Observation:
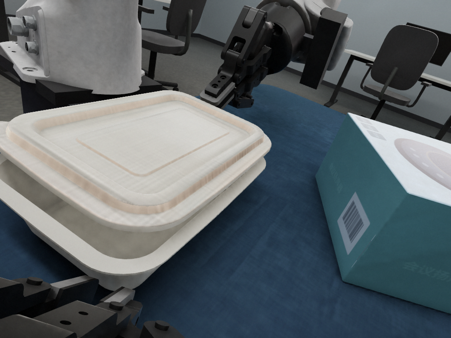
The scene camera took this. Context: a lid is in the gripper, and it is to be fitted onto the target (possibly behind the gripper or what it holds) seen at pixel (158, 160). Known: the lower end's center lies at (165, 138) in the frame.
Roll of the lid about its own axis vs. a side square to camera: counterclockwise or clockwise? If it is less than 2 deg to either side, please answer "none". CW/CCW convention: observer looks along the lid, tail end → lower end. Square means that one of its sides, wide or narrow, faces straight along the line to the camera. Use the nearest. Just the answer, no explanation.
Clockwise

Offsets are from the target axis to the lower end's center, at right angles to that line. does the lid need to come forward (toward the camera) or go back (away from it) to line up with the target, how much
forward, 13 mm

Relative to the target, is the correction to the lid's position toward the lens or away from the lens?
Toward the lens

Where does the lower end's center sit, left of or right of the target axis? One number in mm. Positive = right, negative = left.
+3

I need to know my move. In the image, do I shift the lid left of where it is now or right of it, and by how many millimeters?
Left of it, 3 mm

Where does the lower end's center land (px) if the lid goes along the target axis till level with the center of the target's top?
(163, 152)

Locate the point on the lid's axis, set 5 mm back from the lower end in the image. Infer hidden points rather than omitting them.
(166, 132)

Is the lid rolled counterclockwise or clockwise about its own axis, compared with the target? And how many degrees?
0 deg

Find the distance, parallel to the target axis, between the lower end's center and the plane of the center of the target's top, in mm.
13 mm

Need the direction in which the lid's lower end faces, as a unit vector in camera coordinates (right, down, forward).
[-0.27, 0.83, 0.50]
